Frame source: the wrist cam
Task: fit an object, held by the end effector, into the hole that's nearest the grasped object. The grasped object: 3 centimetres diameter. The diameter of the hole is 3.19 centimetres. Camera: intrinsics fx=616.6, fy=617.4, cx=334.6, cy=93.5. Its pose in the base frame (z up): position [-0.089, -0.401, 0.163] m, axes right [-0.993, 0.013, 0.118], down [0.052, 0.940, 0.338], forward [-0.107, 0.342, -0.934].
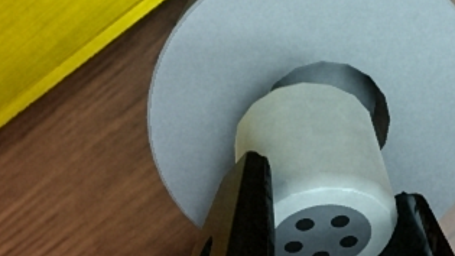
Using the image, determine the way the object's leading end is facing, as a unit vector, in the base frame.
[0.04, -0.33, -0.94]
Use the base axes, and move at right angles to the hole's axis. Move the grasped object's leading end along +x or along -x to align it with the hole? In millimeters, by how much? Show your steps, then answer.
Move right ≈ 5.1 mm, along [-0.98, -0.18, 0.00]
Move farther from the camera ≈ 4.6 mm, along [-0.18, 0.98, 0.00]
x: 5.1 × -0.98 + 4.6 × -0.18 = -5.8 mm
Answer: 5.8 mm -x
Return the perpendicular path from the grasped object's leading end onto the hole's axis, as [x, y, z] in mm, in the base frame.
[-5.9, 3.6, 0.0]
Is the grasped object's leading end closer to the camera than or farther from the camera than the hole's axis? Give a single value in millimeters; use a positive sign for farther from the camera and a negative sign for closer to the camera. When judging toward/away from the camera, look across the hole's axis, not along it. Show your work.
Leading end at [303, 130], hole at [324, 124]
Gap along the axis ≈ 11.0 mm
Pushed straight in, it lands at [300, 112]
Its miss has a component of 17.7 px closer to the camera
Scale that way ≈ 3.82 px/mm
Offset = 17.7 / 3.82 = 4.6 mm
Answer: -4.6
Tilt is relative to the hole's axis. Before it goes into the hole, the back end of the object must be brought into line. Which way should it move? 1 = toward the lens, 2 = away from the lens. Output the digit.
1
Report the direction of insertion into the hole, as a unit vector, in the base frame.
[0.00, 0.00, -1.00]
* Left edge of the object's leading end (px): [238, 144]
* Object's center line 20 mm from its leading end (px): [314, 198]
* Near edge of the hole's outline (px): [311, 62]
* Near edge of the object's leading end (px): [290, 80]
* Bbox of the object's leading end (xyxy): [238, 79, 366, 175]
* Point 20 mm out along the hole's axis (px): [334, 161]
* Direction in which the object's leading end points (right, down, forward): [-0.15, -0.63, 0.77]
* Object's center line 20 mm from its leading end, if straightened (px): [310, 171]
